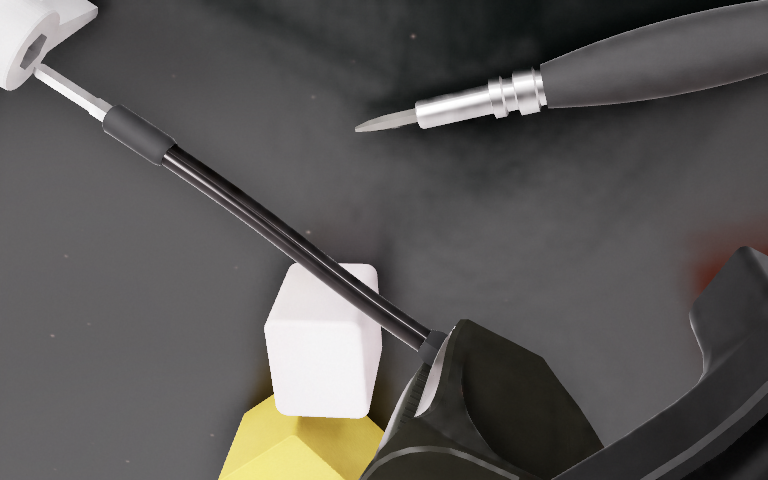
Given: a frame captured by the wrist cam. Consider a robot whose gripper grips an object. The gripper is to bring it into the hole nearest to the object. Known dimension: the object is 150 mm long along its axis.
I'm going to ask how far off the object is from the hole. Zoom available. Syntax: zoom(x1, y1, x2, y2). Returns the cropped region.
zoom(0, 0, 190, 190)
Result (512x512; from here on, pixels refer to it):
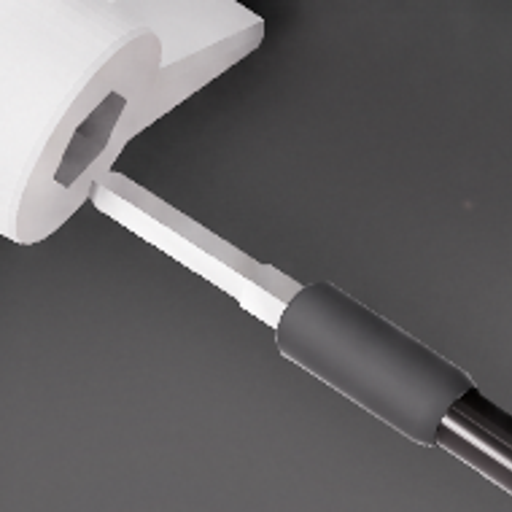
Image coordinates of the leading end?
(99, 183)
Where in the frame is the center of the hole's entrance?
(90, 139)
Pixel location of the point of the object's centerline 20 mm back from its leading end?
(295, 316)
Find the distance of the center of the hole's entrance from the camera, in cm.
20.8 cm
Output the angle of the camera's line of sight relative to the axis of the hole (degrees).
75
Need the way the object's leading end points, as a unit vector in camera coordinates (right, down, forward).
[-0.83, -0.55, 0.06]
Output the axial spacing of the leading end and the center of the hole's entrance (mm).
2
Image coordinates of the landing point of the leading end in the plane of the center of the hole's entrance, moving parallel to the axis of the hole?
(73, 168)
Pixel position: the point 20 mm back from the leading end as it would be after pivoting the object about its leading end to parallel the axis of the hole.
(314, 317)
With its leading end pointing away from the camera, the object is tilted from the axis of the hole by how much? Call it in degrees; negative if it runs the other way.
14
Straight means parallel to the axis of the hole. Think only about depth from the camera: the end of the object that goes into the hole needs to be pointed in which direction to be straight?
Toward the camera
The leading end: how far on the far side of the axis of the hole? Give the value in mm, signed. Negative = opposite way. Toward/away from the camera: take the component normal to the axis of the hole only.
1
